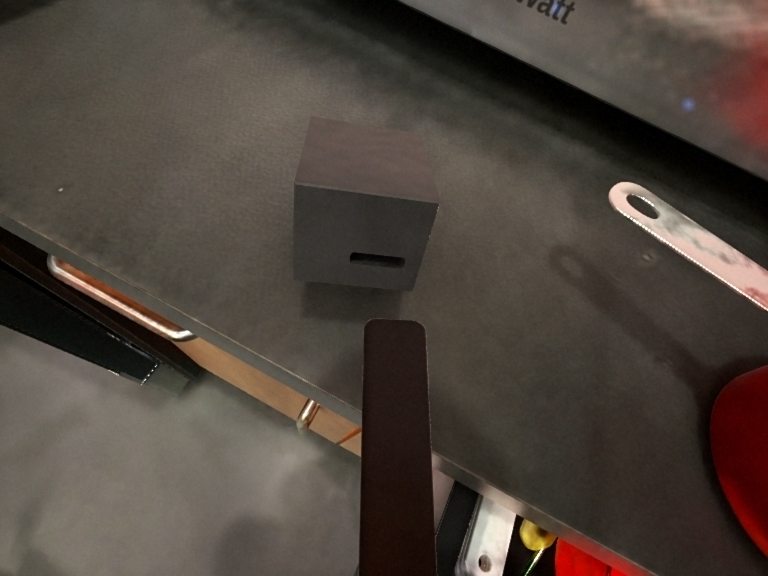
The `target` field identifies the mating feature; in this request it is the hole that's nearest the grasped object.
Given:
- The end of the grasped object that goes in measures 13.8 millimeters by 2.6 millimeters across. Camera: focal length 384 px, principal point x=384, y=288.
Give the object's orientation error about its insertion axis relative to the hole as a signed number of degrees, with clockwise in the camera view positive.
-6°
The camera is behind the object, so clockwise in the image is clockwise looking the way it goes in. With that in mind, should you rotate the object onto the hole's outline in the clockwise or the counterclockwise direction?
Rotate it in the clockwise direction.
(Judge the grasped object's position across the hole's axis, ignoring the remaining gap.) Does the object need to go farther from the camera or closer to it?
Farther from the camera, by 0.8 mm.
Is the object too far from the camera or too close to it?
Too close to the camera, by 0.8 mm.
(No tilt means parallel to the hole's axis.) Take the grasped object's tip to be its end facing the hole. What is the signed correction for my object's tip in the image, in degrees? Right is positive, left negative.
-3°
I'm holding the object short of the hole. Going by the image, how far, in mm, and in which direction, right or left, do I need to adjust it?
3.1 mm, left
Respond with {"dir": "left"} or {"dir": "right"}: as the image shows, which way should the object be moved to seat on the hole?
{"dir": "left"}
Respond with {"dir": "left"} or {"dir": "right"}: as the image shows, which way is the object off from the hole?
{"dir": "right"}
